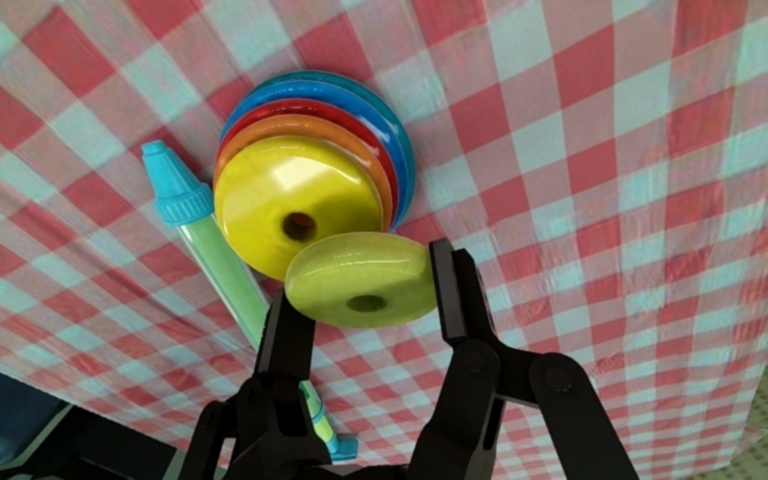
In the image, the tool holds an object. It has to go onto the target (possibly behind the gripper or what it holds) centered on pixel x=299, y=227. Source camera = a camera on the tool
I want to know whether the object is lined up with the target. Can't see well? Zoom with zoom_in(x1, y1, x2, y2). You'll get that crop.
zoom_in(140, 60, 560, 480)
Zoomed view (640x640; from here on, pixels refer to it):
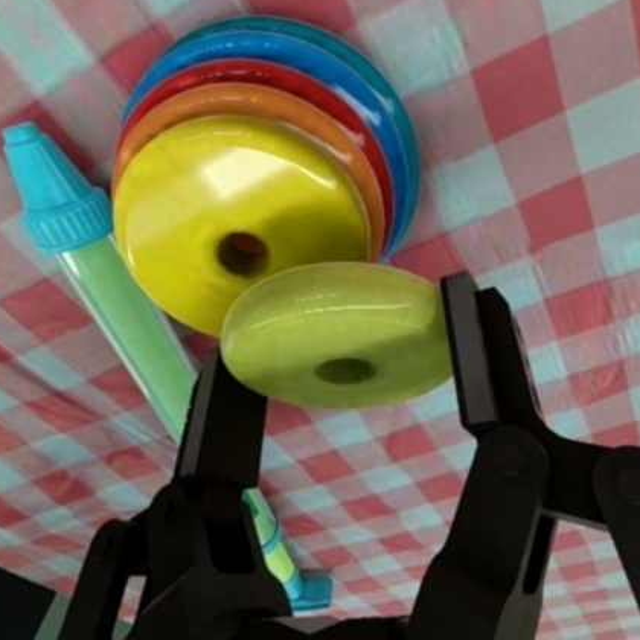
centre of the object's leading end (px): (345, 325)
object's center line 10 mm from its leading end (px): (345, 357)
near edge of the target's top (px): (258, 136)
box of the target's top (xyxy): [115, 132, 363, 344]
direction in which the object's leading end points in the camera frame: [-0.03, -0.80, 0.60]
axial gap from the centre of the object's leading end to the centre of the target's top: 14.8 mm
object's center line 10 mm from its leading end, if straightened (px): (344, 349)
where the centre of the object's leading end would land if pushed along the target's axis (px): (347, 295)
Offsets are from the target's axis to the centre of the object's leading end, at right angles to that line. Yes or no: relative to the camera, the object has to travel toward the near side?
Yes
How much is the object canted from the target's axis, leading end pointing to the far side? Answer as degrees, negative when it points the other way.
-19
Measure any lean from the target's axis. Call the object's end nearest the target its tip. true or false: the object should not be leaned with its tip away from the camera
false
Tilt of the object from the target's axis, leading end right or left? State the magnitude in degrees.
6° left
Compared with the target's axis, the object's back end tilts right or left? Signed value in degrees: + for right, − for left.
6
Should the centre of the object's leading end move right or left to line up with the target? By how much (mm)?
33.7 mm left
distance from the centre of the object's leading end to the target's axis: 34.4 mm
